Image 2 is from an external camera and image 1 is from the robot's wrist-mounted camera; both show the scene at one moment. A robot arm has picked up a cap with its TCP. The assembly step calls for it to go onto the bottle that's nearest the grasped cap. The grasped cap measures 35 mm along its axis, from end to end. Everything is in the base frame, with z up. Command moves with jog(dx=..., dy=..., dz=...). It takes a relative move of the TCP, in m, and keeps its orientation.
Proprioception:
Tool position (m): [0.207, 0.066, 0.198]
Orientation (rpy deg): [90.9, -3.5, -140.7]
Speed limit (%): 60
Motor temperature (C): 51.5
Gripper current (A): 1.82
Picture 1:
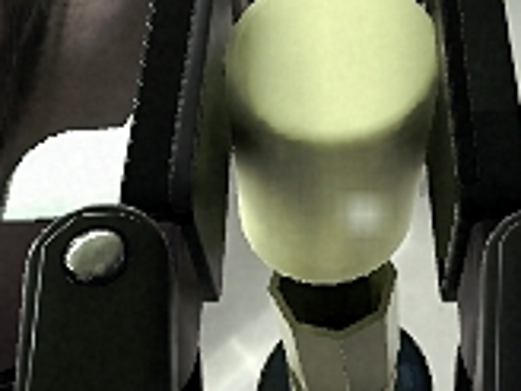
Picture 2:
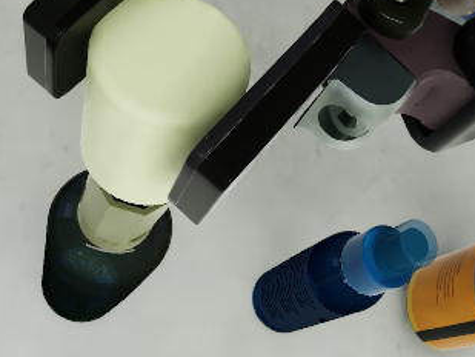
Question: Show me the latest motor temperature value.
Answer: 51.5 C
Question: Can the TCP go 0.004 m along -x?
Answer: jog(dx=-0.004, dy=0.000, dz=0.000)
